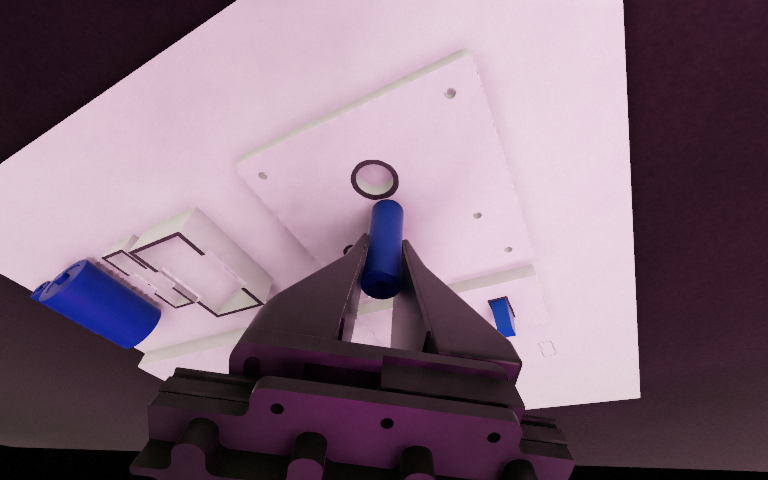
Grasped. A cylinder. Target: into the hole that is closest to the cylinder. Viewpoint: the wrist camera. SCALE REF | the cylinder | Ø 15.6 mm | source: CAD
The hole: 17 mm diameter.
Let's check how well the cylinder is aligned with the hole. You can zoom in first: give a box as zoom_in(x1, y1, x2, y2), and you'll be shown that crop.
zoom_in(300, 80, 530, 310)
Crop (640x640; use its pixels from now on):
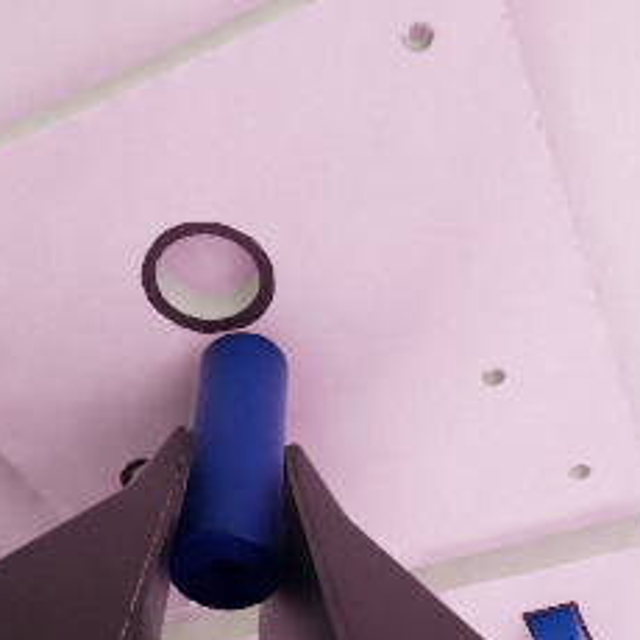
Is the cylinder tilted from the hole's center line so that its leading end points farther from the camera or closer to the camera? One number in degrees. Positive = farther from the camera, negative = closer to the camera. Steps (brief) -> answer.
If it were straight, the cylinder would be seen about 40° from end-on
It's seen about 34° from end-on
Its back end leans 40 - 34 = 6° closer to the camera, so its leading end points farther from the camera
Answer: 6
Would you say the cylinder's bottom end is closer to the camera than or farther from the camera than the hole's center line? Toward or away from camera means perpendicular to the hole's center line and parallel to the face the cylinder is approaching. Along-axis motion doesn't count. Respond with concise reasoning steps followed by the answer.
Leading end at [243, 368], hole at [207, 279]
Gap along the axis ≈ 1.7 mm
Pushed straight in, it lands at [244, 362]
Its miss has a component of 77.0 px farther from the camera
Scale that way ≈ 4.72 px/mm
Offset = 77.0 / 4.72 = 16.3 mm
Answer: farther
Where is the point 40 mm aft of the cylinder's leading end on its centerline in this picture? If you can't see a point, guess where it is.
[228, 527]
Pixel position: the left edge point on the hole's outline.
[154, 273]
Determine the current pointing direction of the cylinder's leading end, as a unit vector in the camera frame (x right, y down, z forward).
[0.06, -0.62, 0.78]
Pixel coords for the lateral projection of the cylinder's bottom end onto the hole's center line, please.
[206, 286]
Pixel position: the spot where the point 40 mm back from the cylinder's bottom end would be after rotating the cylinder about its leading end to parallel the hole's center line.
[225, 547]
